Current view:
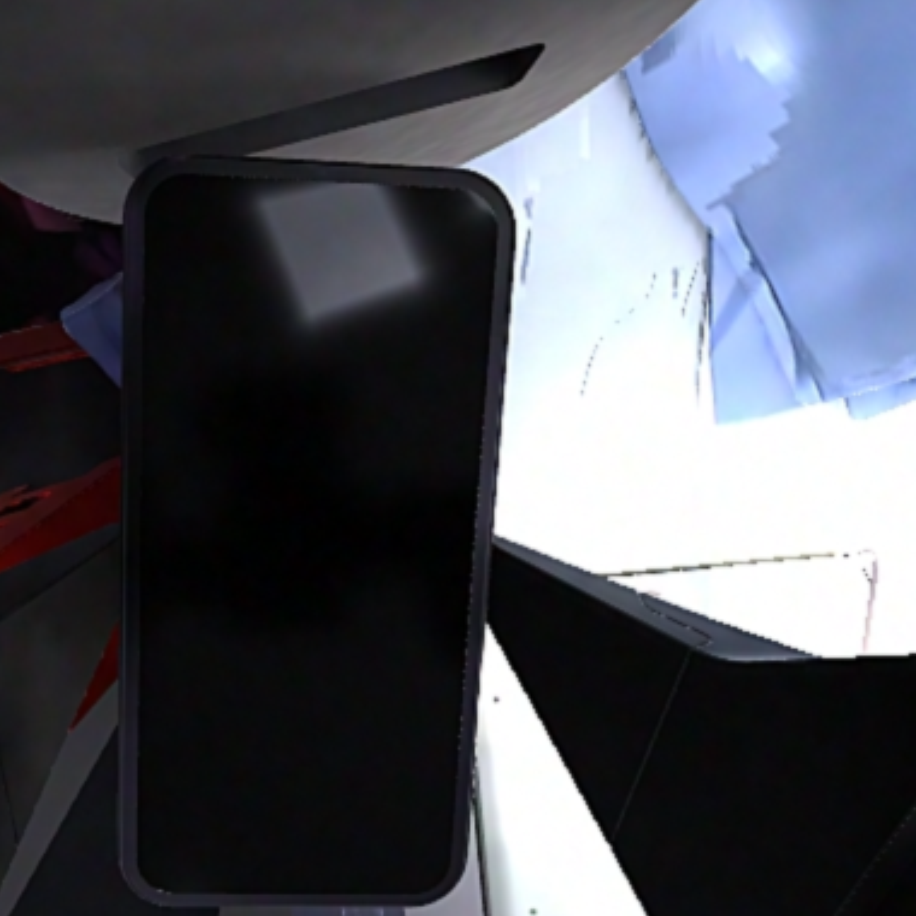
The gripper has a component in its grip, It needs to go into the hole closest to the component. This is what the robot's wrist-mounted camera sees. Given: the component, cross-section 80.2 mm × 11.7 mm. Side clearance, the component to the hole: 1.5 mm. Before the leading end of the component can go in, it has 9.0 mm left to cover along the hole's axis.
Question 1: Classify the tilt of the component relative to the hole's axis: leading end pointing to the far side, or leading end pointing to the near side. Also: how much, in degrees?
far side, 10°
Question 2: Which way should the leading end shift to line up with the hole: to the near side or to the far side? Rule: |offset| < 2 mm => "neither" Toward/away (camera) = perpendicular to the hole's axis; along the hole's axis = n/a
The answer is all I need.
neither
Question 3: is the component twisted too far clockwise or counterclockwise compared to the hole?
clockwise
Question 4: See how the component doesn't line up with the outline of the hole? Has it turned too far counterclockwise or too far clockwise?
clockwise
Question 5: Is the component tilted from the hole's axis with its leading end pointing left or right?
right
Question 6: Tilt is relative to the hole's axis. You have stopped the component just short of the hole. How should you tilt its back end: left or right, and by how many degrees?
Right, 11°
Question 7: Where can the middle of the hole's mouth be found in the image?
(316,121)
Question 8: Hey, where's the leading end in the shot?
(322,171)
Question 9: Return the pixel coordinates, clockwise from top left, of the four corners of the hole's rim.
(109,156), (552,39), (517,86), (138,182)
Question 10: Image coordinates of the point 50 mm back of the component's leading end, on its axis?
(312,412)
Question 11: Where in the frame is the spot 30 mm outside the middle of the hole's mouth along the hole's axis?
(338,276)
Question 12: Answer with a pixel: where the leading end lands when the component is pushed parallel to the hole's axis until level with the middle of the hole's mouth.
(315,122)
